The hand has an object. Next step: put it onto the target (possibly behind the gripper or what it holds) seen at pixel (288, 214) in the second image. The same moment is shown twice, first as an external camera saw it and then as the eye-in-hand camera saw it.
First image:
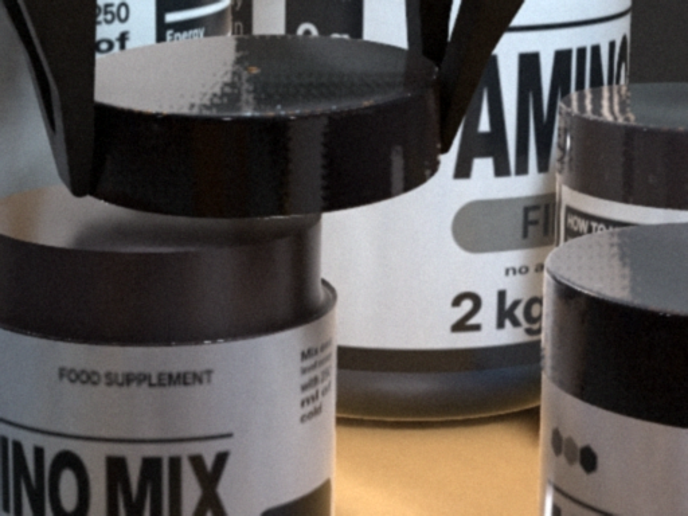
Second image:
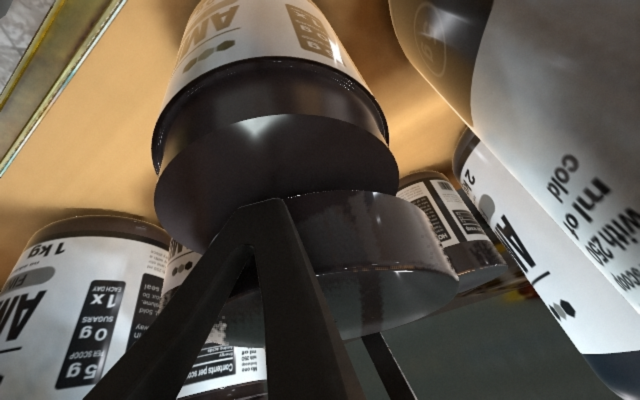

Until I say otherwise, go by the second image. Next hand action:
Swing the object's rear end 4° right and 2° away from the camera, pivoting on its leading end. Shift the object 9.7 mm left and 25.6 mm towards the camera. Then slide it straight on.
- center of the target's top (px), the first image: (152, 212)
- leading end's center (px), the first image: (255, 166)
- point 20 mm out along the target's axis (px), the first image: (152, 132)
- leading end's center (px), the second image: (322, 260)
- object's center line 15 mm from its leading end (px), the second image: (328, 295)
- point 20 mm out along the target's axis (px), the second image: (296, 265)
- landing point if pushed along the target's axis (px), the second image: (318, 241)
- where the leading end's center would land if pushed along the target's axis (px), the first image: (255, 203)
